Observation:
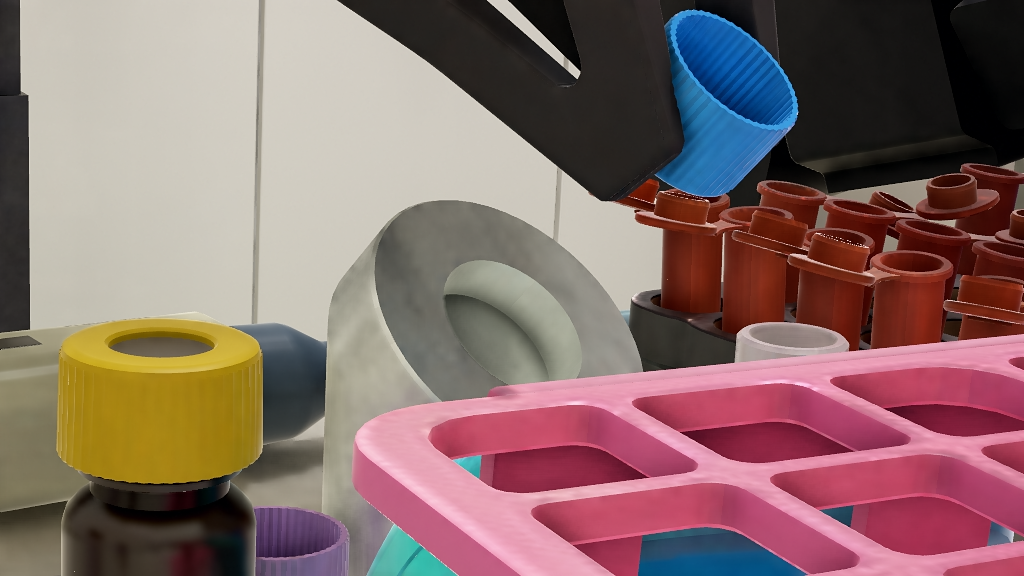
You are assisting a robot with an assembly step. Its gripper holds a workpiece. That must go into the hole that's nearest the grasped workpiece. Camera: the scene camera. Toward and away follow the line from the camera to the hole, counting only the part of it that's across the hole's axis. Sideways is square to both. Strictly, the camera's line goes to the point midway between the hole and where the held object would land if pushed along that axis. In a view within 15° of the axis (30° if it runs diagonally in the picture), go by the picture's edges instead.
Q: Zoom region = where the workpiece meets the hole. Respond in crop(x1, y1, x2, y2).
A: crop(330, 30, 830, 530)
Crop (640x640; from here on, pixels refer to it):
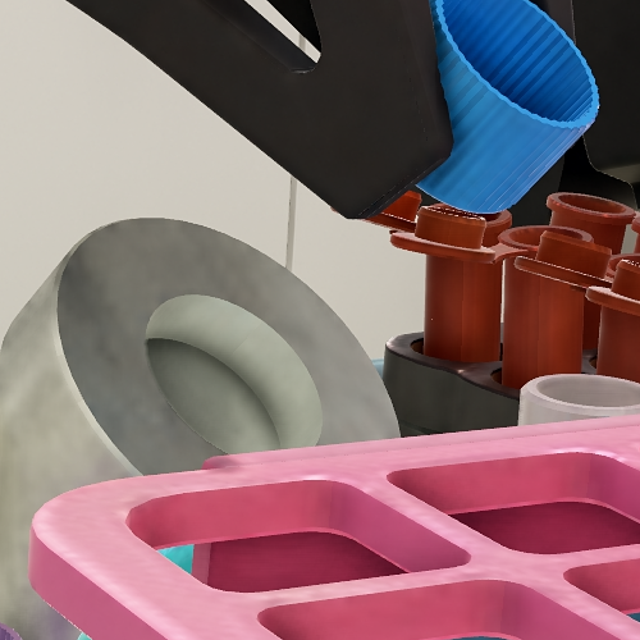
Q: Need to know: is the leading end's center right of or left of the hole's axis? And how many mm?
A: 2 mm left
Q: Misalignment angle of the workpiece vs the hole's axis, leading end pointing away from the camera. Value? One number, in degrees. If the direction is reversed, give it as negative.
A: -1
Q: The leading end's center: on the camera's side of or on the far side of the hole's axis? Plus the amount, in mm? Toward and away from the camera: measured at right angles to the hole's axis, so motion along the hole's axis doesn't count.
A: 1 mm to the far side
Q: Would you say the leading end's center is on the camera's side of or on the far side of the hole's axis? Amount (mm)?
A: 1 mm to the far side
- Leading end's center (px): [435, 140]
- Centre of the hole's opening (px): [235, 378]
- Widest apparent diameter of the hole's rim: 210 px
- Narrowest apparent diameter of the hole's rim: 128 px
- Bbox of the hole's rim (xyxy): [145, 294, 322, 465]
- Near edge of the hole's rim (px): [190, 427]
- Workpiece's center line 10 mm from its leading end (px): [493, 77]
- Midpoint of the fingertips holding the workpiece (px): [470, 180]
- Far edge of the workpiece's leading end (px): [469, 104]
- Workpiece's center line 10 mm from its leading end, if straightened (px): [492, 78]
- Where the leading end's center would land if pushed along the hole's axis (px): [228, 366]
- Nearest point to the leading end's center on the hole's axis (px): [443, 153]
